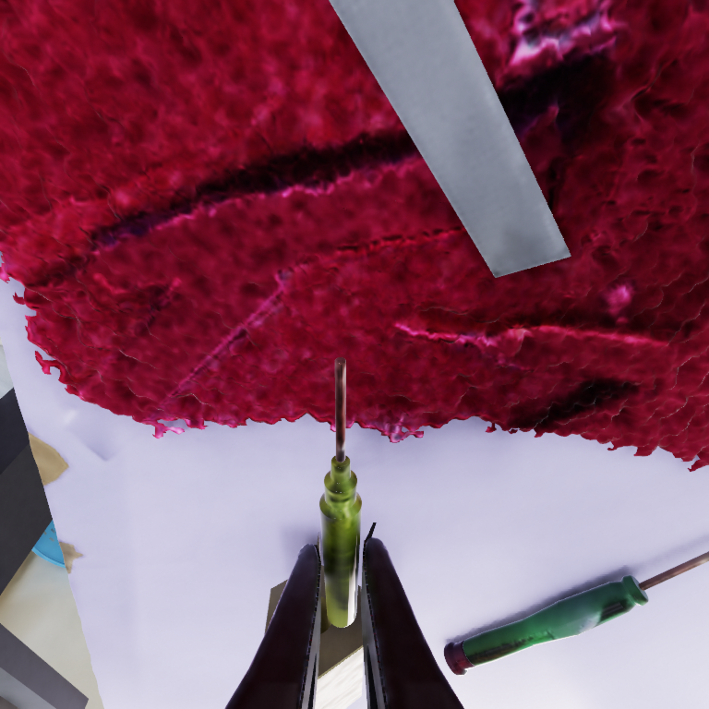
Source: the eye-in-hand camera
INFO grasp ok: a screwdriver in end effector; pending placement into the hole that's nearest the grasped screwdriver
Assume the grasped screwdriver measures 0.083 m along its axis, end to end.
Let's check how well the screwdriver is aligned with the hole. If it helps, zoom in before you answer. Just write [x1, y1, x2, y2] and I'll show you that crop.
[230, 509, 430, 709]
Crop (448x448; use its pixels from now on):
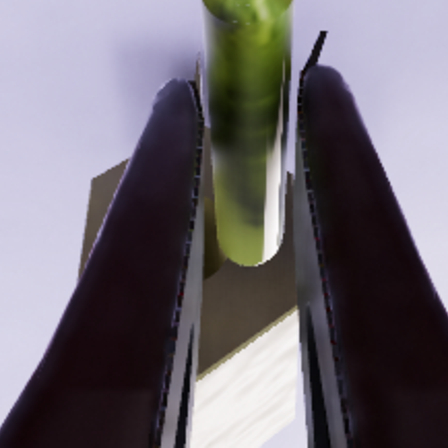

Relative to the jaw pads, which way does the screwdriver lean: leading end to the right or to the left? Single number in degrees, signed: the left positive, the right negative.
-1
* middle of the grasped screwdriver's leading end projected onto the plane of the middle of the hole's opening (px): (252, 301)

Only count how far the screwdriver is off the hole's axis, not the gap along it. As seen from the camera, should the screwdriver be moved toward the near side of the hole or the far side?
far

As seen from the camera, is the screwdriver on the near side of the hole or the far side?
near
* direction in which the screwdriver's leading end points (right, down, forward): [-0.01, 0.84, 0.55]
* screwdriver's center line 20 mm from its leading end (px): (249, 143)
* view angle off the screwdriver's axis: 24°
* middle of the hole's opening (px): (189, 238)
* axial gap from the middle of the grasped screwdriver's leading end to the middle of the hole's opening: 19 mm

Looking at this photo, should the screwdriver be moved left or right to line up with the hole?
It should be moved left.

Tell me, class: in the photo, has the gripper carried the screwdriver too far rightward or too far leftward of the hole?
It has carried it too far rightward.
